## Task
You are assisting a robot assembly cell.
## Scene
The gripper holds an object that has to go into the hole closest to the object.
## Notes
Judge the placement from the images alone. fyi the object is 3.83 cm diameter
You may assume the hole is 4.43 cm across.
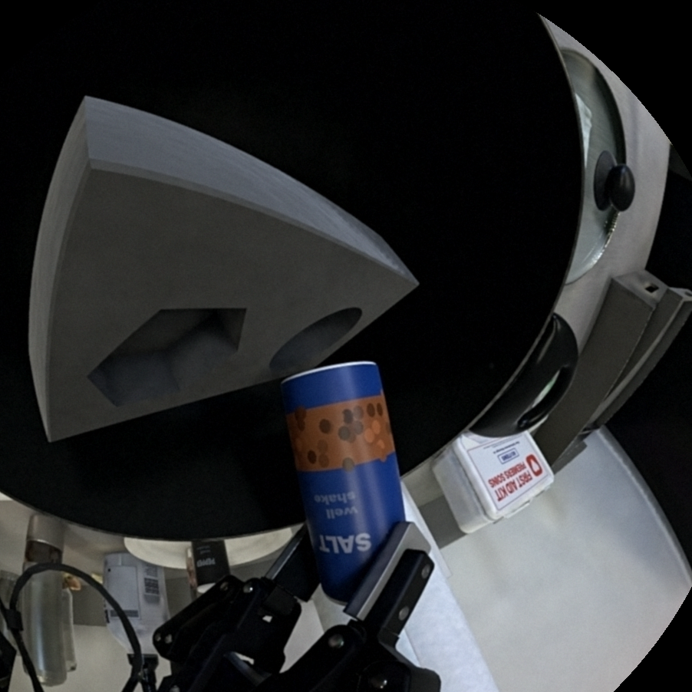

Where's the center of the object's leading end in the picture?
(328, 374)
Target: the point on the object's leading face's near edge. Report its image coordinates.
(323, 366)
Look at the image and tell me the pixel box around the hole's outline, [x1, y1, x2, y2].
[268, 307, 362, 370]
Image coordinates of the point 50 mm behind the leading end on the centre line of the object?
(353, 499)
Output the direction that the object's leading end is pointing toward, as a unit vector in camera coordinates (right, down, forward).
[-0.19, -0.97, 0.14]
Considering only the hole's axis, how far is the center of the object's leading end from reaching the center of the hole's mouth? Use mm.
14.7 mm
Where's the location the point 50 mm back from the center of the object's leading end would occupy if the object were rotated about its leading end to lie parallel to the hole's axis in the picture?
(395, 483)
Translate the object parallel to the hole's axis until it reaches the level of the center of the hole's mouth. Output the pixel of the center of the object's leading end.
(309, 343)
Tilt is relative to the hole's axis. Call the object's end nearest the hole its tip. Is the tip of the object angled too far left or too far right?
Too far right
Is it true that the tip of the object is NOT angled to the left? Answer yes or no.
yes
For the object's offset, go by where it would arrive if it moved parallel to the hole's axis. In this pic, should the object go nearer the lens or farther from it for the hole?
Farther
